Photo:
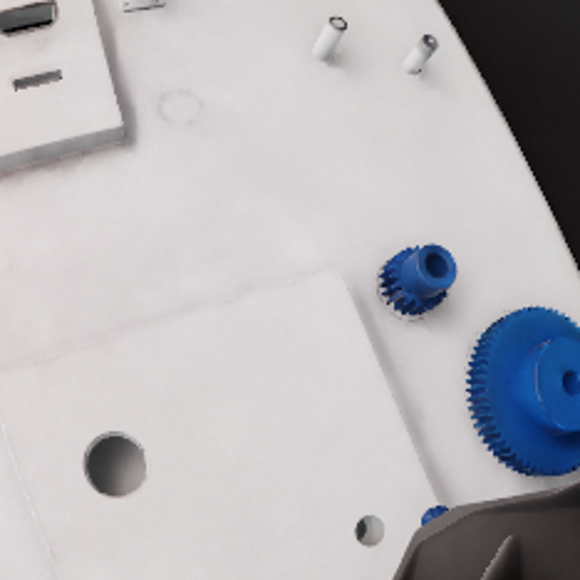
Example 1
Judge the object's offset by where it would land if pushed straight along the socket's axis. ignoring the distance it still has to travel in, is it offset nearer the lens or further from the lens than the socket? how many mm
further from the lens, 4.6 mm
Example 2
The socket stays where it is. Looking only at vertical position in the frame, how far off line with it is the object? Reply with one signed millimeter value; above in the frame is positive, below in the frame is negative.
+4.7 mm
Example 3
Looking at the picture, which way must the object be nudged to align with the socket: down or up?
Down
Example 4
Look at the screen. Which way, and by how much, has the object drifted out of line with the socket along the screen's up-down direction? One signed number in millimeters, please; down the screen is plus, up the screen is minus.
-4.7 mm
